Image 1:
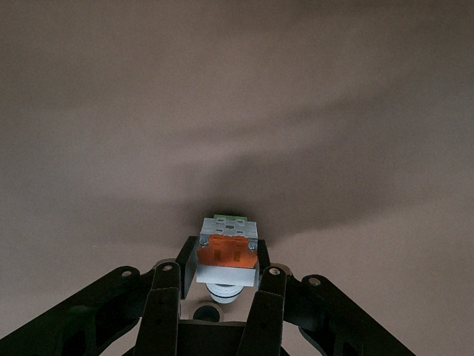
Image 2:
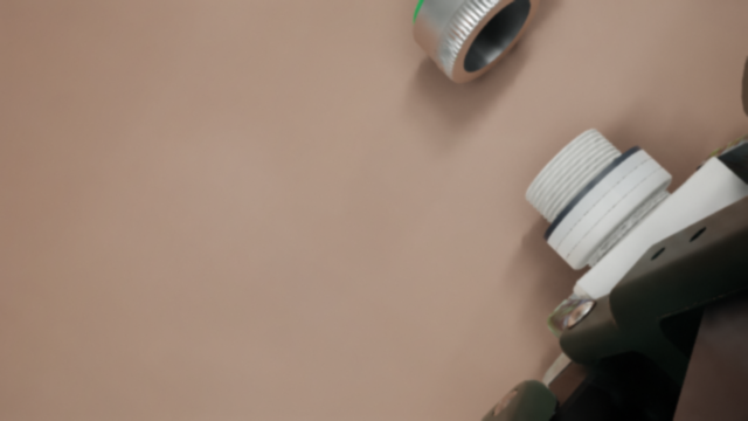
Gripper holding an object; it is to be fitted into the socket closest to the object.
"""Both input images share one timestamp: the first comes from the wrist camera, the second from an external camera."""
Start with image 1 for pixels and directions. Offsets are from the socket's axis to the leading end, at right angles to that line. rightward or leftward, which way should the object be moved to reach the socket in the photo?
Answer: leftward
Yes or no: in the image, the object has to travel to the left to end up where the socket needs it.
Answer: Yes
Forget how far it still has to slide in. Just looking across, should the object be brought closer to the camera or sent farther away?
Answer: farther away
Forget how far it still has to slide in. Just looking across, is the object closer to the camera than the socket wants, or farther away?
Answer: closer
